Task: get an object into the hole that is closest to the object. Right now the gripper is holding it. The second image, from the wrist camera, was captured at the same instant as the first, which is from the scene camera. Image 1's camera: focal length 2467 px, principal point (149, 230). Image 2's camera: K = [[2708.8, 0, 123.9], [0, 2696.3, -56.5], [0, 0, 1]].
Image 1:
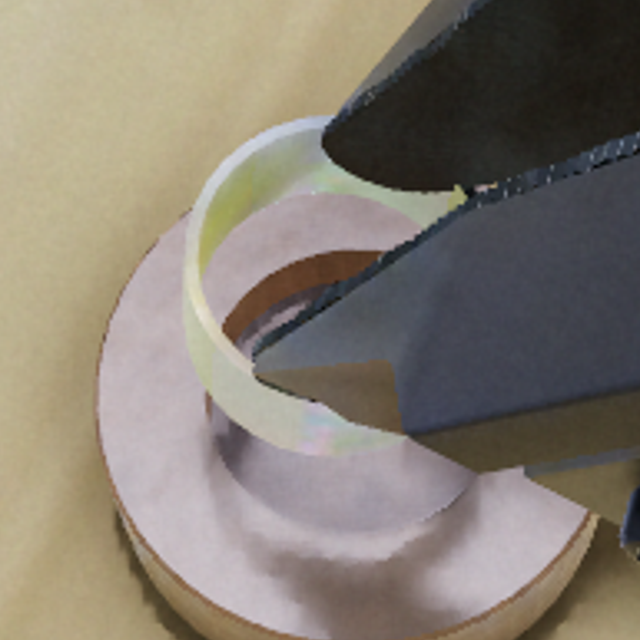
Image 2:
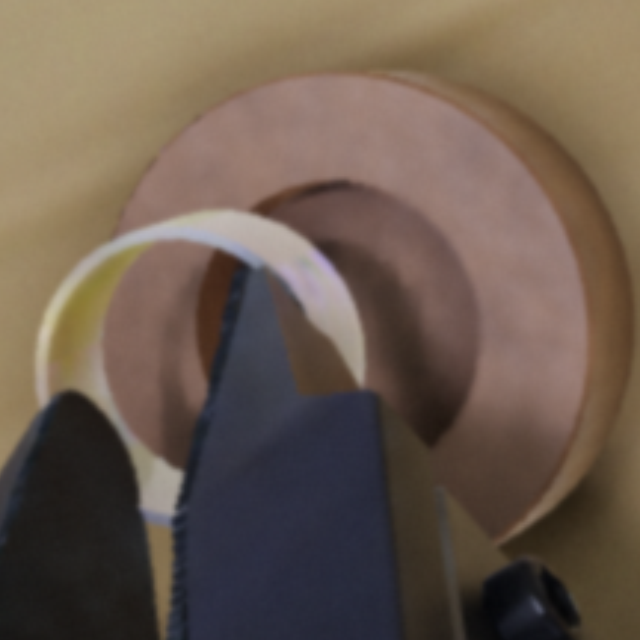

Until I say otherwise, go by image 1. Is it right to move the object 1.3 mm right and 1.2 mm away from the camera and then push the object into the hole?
No. Tilt the object's rear end 5 degrees left, pivoting on its leading end. Then make that move, and slide it straight in.
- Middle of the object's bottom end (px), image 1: (331, 316)
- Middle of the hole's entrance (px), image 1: (354, 388)
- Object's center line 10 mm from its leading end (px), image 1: (340, 261)
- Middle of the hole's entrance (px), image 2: (335, 329)
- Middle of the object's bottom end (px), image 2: (225, 352)
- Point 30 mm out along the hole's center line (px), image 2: (190, 367)
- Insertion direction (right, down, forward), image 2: [0.38, 0.05, 0.92]
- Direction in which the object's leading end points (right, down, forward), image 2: [0.32, 0.00, 0.95]
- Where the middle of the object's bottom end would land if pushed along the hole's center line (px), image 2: (313, 330)
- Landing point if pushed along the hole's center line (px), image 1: (338, 404)
